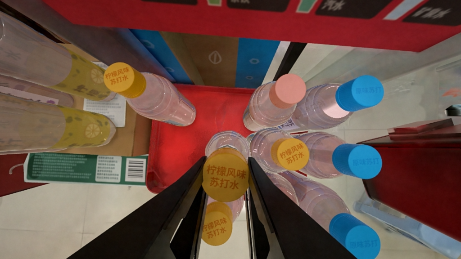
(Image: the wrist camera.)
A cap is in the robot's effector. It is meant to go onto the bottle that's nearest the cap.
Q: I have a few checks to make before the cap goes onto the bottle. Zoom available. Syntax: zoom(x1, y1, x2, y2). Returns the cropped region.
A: zoom(180, 100, 280, 200)
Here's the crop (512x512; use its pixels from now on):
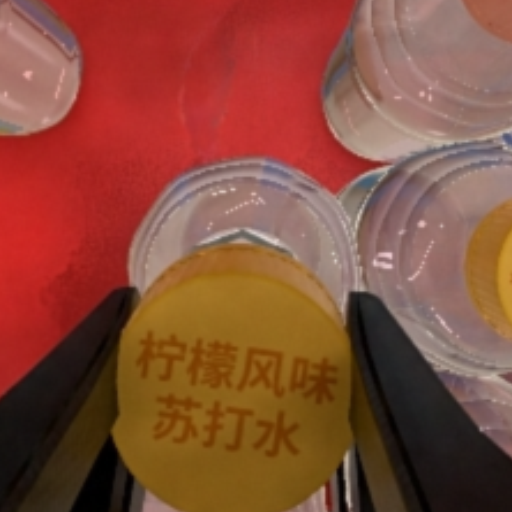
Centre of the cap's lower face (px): [237, 352]
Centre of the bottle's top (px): [239, 301]

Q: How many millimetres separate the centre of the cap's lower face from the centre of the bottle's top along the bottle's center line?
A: Unclear when looking along the axis: roughly 22 to 37 mm. A look from the side would settle it.
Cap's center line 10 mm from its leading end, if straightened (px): [235, 368]
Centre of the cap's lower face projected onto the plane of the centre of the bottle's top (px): [242, 320]

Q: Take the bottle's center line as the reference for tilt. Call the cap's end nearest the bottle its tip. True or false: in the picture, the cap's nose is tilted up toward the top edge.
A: True

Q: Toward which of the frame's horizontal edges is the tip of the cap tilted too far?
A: Toward the top edge

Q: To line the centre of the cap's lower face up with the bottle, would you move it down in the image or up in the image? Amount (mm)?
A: 3.6 mm up

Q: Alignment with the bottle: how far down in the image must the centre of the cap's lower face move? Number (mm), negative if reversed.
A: -3.6

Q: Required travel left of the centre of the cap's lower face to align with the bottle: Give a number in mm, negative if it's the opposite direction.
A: 0.4

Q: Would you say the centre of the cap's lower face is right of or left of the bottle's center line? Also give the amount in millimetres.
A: 0.4 mm right

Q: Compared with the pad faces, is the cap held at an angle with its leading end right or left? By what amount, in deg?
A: 1° left
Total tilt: 5°
